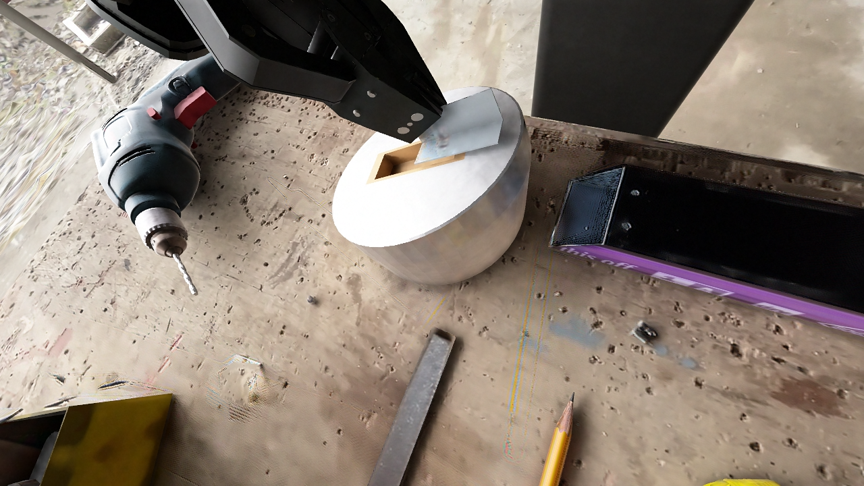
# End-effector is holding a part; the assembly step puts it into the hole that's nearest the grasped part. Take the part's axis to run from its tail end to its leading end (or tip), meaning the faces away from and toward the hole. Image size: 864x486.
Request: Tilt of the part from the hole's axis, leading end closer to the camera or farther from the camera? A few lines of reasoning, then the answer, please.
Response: Leading end at (456, 143)
10 mm back along its center line: (447, 127)
If it were straight, that would be at (448, 127)
The difference has a component of 0.3 px farther from the camera
At about 1.05 px/mm, that's 0.3 / 1.05 = 0.3 mm
Its tail end leans asin(0.3 / 10) = 2° that way, so its leading end points closer to the camera
=> closer

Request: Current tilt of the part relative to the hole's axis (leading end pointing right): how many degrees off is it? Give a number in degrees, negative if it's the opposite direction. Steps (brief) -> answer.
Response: Leading end at (456, 143)
10 mm back along its center line: (447, 127)
If it were straight, that would be at (448, 127)
The difference has a component of 0.5 px left
At about 2.11 px/mm, that's 0.5 / 2.11 = 0.2 mm
Its tail end leans asin(0.2 / 10) = 1° that way, so its leading end points right
=> +1

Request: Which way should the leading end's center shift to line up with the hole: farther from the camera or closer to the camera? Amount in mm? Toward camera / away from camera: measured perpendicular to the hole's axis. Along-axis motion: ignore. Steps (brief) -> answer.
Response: Leading end at (456, 143), hole at (415, 156)
Gap along the axis ≈ 3.7 mm
Pushed straight in, it lands at (459, 149)
Its miss has a component of 18.1 px closer to the camera
Scale that way ≈ 0.99 px/mm
Offset = 18.1 / 0.99 = 18.3 mm
=> farther, 18.3 mm

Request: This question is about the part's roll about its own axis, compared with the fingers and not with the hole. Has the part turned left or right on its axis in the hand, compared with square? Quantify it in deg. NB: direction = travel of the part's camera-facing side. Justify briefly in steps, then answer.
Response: Across its leading end, its midline runs from (419, 154) to (501, 131)
Square in the fingers, that would run from (419, 154) to (501, 131)
So it's rolled about 0°
=> 0 degrees

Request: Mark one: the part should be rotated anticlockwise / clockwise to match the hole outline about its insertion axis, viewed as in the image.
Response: anticlockwise

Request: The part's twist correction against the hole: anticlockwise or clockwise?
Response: The twist correction is anticlockwise.

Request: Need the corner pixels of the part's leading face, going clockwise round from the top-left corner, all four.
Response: (423, 143), (503, 119), (498, 143), (414, 164)

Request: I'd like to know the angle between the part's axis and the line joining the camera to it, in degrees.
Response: 59 degrees

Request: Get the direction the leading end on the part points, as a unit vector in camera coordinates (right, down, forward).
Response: [0.49, 0.54, 0.68]

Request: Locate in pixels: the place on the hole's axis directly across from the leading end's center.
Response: (412, 151)
